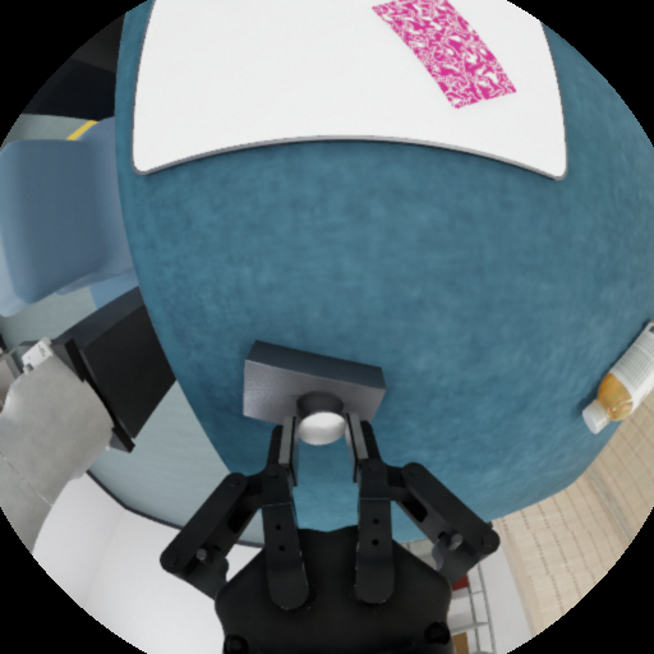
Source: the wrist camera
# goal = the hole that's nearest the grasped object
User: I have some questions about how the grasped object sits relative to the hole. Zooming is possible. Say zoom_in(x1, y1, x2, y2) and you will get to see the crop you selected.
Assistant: zoom_in(240, 350, 370, 480)
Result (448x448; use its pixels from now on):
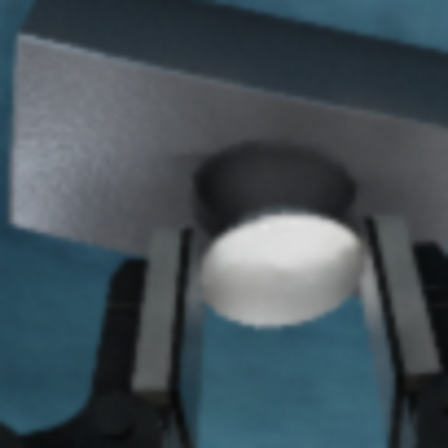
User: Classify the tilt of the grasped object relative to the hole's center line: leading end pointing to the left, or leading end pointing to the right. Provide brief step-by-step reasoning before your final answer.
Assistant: Leading end at (276, 243)
10 mm back along its center line: (284, 286)
If it were straight, that would be at (273, 286)
The difference has a component of 11.5 px to the right
At about 6.02 px/mm, that's 11.5 / 6.02 = 1.9 mm
Its tail end leans asin(1.9 / 10) = 11° that way, so its leading end points to the left
Answer: Left
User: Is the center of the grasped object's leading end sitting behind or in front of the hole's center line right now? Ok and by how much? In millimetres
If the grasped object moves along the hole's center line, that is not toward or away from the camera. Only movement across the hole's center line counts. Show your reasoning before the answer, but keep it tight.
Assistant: Leading end at (276, 243), hole at (273, 203)
Gap along the axis ≈ 15.4 mm
Pushed straight in, it lands at (281, 183)
Its miss has a component of 20.5 px toward the viewer
Scale that way ≈ 3.7 px/mm
Offset = 20.5 / 3.7 = 5.5 mm
Answer: In front, 5.5 mm
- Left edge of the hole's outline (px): (187, 195)
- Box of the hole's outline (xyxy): [188, 139, 359, 259]
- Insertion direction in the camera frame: [0.04, -0.45, 0.89]
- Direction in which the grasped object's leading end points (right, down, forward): [-0.15, -0.45, 0.88]
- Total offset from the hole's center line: 5.7 mm
